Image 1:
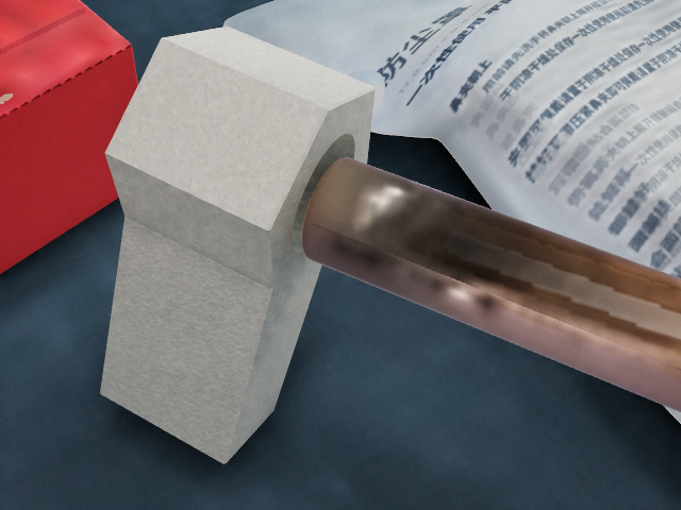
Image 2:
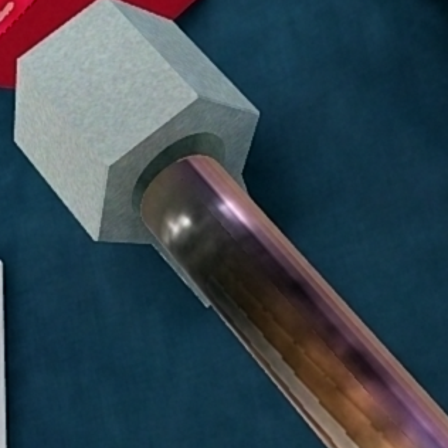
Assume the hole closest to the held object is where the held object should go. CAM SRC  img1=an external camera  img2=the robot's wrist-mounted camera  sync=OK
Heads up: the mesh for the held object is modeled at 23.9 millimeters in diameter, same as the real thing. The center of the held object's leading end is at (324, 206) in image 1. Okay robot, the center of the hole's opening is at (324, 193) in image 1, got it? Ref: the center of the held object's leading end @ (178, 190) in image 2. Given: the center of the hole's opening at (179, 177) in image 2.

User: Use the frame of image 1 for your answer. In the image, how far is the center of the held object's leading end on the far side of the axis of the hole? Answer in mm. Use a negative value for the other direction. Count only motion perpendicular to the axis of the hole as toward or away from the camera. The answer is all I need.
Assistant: -1

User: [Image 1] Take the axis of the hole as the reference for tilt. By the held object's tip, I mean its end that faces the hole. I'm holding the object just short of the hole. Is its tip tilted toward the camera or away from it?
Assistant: Away from the camera.

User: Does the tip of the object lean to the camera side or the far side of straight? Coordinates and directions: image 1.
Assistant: It leans to the far side, by 2.4°.

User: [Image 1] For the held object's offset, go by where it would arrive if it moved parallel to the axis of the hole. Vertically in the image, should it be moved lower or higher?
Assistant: Higher

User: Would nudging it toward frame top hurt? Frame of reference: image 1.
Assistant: No
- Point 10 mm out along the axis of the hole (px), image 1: (364, 211)
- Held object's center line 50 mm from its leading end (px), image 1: (543, 291)
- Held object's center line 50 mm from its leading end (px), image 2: (297, 328)
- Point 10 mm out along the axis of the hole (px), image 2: (202, 204)
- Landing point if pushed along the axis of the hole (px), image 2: (175, 186)
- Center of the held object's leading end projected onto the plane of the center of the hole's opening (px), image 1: (318, 204)

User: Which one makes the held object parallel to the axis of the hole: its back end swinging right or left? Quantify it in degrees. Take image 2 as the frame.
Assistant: Right, 0.3°
